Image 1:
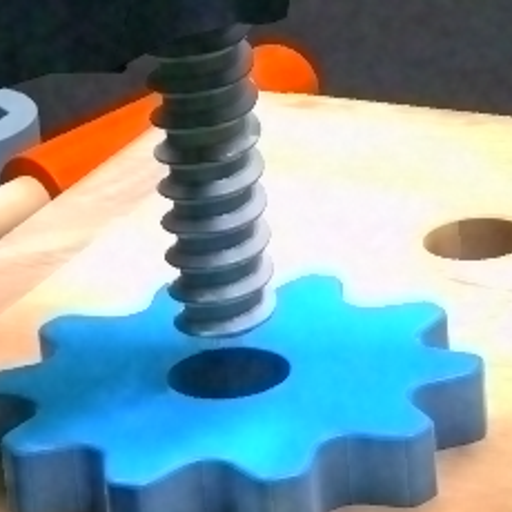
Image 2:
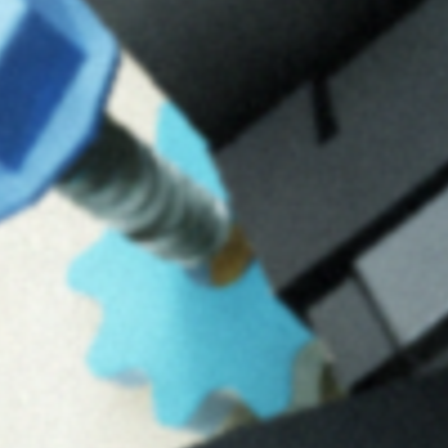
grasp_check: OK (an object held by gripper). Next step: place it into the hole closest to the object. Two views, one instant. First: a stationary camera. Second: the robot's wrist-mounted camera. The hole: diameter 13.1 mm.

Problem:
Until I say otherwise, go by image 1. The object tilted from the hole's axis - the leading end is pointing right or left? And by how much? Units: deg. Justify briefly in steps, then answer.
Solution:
Leading end at (224, 323)
30 mm back along its center line: (199, 65)
If it were straight, that would be at (200, 58)
The difference has a component of 1.8 px left
At about 9.69 px/mm, that's 1.8 / 9.69 = 0.2 mm
Its tail end leans asin(0.2 / 30) = 0° that way
=> 0 degrees
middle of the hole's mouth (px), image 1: (228, 372)
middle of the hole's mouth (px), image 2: (219, 243)
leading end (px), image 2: (198, 230)
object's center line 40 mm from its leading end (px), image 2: (30, 111)
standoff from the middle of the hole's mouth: 5.7 mm
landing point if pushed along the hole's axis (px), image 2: (219, 242)
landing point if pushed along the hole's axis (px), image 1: (229, 372)

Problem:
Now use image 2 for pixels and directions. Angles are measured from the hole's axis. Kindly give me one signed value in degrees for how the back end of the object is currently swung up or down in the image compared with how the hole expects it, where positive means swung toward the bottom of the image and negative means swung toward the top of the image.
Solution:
-3°
